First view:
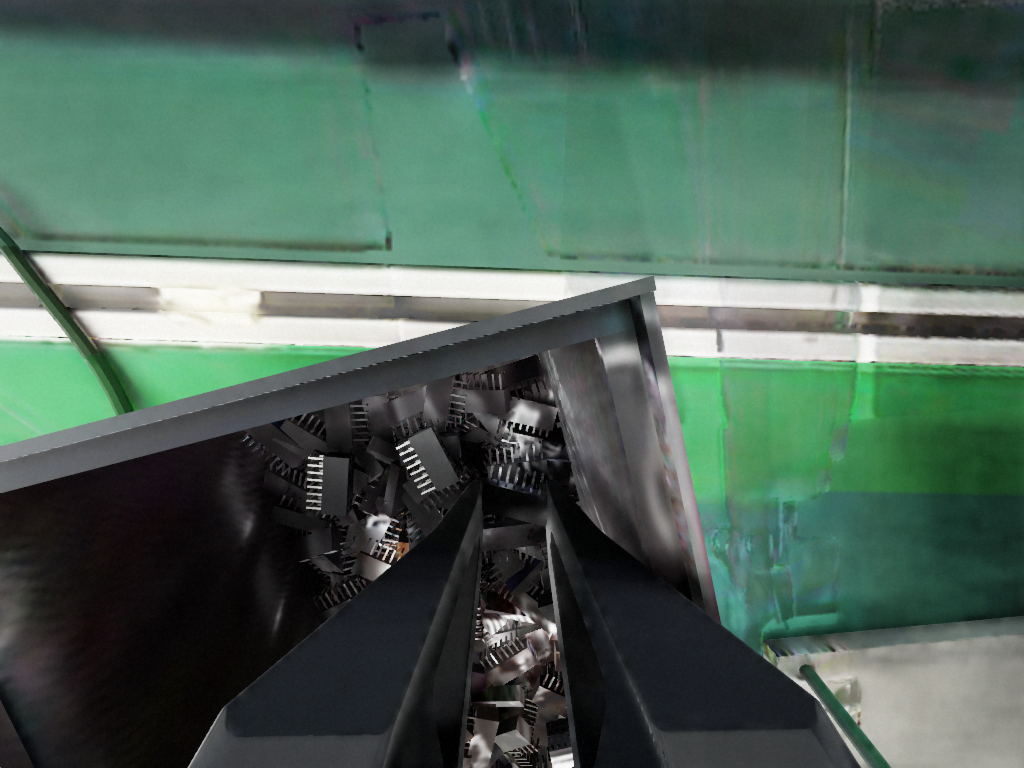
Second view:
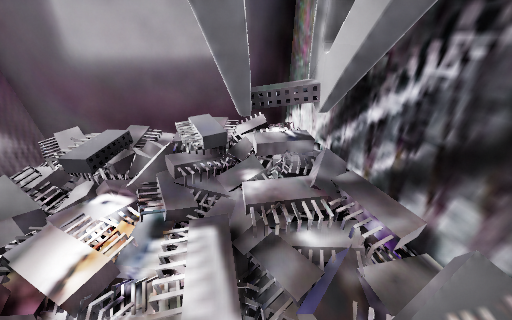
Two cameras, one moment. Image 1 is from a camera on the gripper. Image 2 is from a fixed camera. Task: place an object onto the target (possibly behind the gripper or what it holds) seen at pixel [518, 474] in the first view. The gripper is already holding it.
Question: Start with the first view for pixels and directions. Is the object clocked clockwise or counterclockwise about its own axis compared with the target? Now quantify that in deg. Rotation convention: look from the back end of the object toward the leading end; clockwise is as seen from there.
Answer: clockwise, 18°
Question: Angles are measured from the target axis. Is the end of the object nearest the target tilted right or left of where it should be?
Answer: right
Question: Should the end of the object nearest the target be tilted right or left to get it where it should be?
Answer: left
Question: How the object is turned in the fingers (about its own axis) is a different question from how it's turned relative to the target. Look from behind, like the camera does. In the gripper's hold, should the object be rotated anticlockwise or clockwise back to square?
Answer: It should be rotated anticlockwise by 12 degrees.
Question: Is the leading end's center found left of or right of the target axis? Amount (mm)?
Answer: left, 0.5 mm
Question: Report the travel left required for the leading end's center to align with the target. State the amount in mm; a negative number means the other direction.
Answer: -0.5
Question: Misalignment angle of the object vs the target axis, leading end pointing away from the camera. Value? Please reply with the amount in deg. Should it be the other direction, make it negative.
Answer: 4
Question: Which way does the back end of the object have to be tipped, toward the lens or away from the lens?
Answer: Away from the lens
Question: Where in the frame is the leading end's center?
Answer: (518, 489)
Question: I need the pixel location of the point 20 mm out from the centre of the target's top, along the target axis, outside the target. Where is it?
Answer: (521, 500)
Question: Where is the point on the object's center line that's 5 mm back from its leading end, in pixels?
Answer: (516, 496)
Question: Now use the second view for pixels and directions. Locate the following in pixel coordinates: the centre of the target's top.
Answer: (283, 136)
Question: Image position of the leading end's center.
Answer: (284, 99)
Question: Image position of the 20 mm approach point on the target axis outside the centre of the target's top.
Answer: (287, 76)
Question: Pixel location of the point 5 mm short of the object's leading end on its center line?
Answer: (283, 83)
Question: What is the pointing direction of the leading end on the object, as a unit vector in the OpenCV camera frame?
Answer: [0.16, 0.85, 0.50]
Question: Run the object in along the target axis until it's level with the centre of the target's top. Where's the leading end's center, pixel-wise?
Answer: (281, 136)
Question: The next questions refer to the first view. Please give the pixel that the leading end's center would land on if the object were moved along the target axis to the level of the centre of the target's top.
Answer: (516, 474)
